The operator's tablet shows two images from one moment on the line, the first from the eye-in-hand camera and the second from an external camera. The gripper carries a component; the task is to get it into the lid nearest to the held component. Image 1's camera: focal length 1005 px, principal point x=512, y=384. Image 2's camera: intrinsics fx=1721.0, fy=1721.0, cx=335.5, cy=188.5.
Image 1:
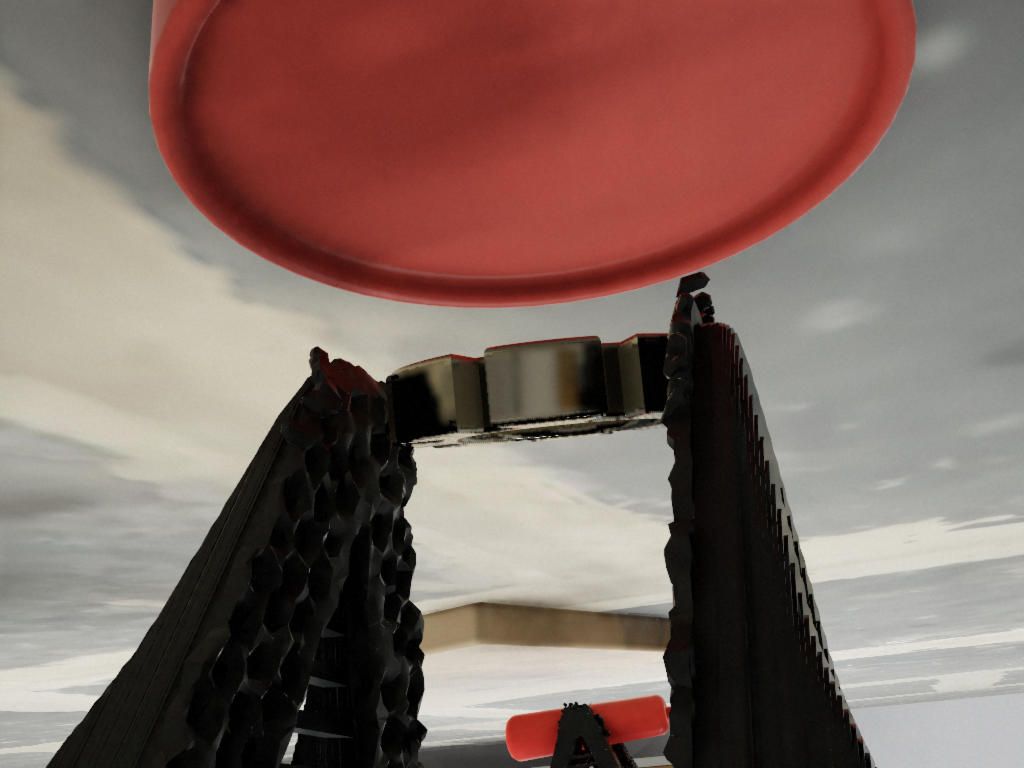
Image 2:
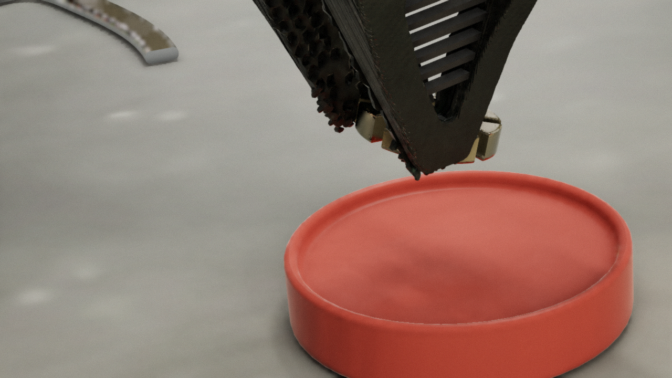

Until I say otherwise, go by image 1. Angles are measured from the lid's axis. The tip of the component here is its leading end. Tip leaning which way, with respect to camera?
Toward the camera.

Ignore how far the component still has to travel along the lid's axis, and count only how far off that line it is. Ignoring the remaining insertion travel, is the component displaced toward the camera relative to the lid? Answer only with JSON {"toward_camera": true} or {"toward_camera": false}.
{"toward_camera": true}
